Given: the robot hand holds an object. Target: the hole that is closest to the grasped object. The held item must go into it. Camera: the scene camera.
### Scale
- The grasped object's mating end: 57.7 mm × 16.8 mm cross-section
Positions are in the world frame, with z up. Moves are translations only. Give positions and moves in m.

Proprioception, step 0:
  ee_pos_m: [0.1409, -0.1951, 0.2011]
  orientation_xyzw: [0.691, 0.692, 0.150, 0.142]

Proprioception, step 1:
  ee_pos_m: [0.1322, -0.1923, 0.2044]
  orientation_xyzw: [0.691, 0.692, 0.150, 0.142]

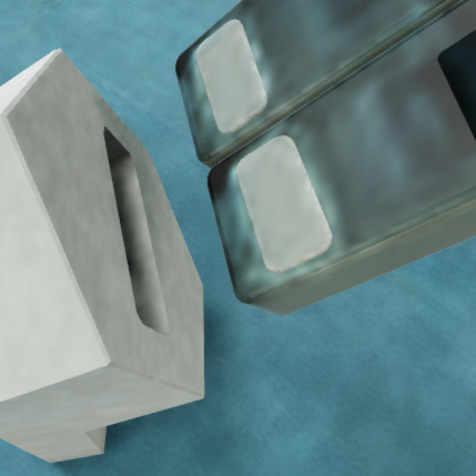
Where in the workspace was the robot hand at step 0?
[0.1409, -0.1951, 0.2011]
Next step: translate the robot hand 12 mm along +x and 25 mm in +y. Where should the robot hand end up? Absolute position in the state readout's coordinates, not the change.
[0.1442, -0.1673, 0.2044]
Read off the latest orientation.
[0.691, 0.692, 0.150, 0.142]
